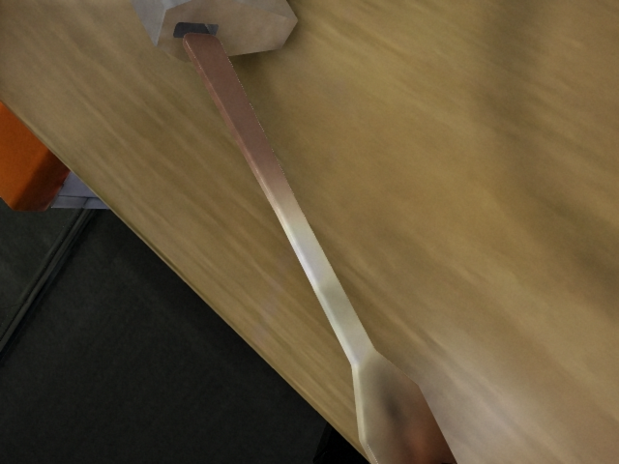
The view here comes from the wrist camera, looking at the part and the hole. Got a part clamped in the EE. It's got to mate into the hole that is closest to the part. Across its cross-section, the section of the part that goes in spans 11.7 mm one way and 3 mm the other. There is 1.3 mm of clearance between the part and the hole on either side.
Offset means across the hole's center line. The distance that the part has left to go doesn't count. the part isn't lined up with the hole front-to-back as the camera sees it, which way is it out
forward, toward the camera

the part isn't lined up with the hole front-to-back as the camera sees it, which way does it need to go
back, away from the camera

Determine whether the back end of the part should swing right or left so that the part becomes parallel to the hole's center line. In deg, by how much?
2 degrees right

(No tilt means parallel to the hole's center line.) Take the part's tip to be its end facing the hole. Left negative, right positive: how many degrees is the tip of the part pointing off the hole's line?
2°

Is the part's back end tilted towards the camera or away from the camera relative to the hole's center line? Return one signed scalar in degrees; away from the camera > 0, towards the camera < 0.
-2

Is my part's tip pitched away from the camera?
Yes.

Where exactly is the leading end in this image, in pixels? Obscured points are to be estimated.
(198, 35)

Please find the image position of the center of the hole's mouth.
(196, 30)

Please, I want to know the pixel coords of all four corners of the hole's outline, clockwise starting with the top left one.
(176, 21), (219, 24), (213, 38), (172, 37)

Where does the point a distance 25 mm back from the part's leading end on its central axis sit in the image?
(234, 106)

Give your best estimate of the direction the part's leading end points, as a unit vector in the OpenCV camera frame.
[-0.46, -0.88, 0.12]

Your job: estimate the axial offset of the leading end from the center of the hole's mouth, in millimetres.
2.9

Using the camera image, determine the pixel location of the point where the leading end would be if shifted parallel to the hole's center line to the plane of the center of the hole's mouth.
(193, 28)
